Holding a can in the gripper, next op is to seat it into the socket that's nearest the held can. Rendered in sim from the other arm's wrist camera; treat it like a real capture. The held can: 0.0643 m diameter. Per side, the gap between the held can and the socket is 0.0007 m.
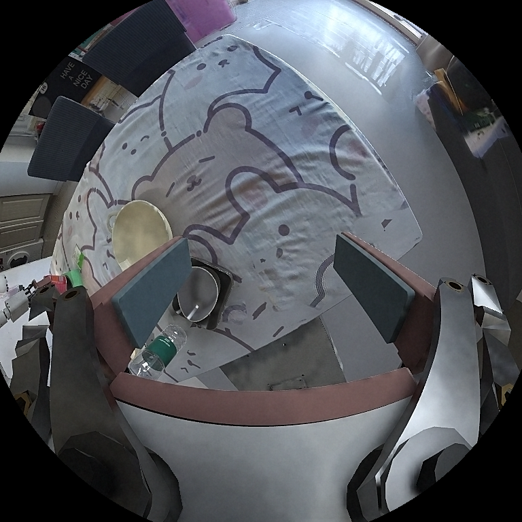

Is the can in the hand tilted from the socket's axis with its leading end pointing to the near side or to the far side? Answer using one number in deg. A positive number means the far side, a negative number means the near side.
-9
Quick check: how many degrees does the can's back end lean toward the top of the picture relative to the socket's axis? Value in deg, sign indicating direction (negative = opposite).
19
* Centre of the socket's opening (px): (68, 286)
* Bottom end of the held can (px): (65, 284)
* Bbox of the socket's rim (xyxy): [64, 277, 73, 294]
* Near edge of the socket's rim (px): (71, 284)
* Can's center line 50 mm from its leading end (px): (53, 284)
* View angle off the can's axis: 78°
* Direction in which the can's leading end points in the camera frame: [0.34, 0.06, 0.94]
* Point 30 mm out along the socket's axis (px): (62, 288)
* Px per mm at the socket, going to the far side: 0.1
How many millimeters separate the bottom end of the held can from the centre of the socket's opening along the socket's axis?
Can't tell exactly at this size: probably 0 to 33 mm. A closer look would help.
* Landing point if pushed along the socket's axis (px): (67, 283)
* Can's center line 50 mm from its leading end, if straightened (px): (54, 289)
